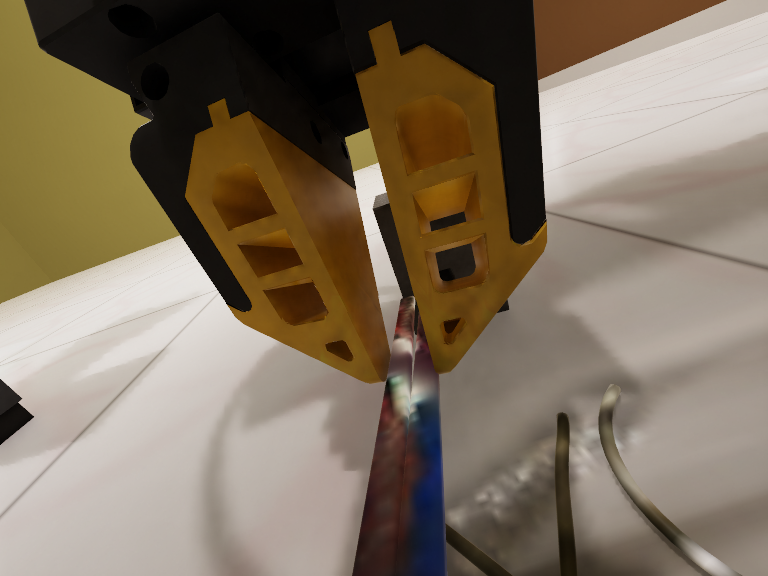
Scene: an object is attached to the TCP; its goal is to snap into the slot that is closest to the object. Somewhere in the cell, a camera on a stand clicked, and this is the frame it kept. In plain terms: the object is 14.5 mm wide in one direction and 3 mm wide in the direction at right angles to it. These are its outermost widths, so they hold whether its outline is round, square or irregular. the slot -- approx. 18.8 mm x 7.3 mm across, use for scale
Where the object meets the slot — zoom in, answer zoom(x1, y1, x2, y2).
zoom(350, 240, 510, 400)
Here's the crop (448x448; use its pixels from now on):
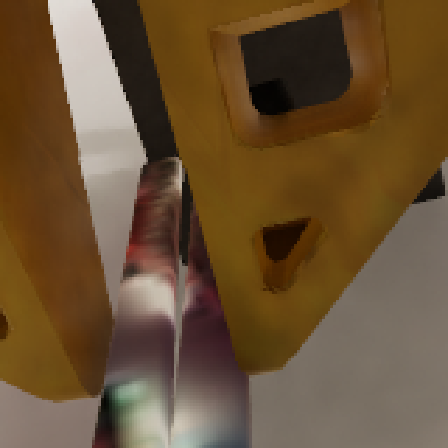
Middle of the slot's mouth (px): (233, 113)
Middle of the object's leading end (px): (189, 161)
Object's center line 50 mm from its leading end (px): (177, 357)
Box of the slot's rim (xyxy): [173, 79, 294, 146]
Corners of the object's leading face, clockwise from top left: (139, 164), (235, 140), (241, 159), (145, 182)
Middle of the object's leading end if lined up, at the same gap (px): (244, 145)
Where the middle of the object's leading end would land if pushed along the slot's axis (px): (183, 129)
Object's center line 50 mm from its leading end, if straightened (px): (239, 407)
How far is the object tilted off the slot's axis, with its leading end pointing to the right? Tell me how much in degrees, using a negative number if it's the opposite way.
5
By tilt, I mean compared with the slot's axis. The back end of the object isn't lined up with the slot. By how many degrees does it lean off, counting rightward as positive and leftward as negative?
-5°
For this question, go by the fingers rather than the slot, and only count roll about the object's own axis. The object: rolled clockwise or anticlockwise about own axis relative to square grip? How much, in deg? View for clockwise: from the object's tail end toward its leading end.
0°
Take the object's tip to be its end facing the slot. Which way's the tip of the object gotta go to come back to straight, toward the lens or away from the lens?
Toward
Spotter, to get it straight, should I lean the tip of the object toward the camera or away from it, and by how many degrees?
Toward the camera, 8°
